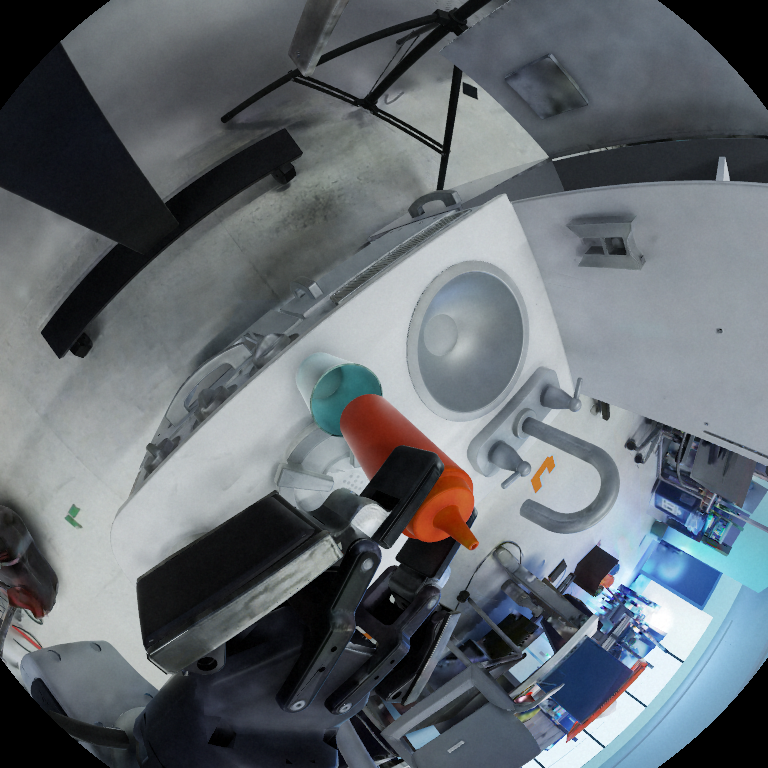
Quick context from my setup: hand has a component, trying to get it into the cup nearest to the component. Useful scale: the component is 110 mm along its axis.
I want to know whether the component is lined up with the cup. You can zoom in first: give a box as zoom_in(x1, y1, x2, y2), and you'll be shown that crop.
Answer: zoom_in(240, 350, 570, 680)
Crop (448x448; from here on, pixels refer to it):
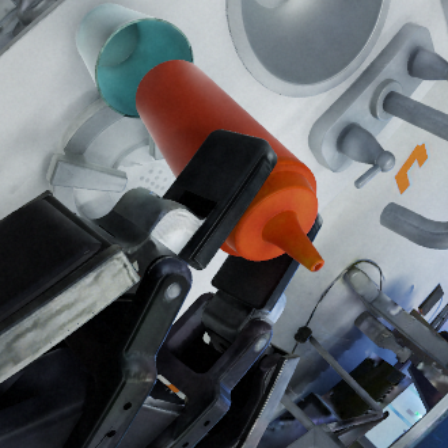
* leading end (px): (172, 95)
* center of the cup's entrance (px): (146, 70)
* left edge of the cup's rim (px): (97, 77)
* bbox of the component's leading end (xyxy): [134, 59, 207, 128]
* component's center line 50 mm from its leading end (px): (218, 153)
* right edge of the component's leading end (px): (207, 90)
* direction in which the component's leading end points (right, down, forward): [-0.37, -0.31, 0.88]
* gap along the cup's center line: 9.4 mm
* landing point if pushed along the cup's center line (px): (164, 88)
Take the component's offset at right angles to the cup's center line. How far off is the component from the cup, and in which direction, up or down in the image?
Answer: 10.0 mm down
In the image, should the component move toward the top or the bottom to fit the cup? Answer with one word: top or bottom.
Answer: top
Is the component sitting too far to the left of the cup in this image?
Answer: No
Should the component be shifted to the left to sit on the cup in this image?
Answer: Yes
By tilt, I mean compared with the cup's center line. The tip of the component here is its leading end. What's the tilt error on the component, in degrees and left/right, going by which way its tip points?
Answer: 4° right
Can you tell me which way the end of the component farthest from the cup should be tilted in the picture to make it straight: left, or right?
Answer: Right
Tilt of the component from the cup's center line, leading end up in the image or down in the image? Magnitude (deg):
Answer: up, 3 degrees
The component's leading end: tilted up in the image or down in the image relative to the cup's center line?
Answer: up
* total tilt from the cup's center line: 5 degrees
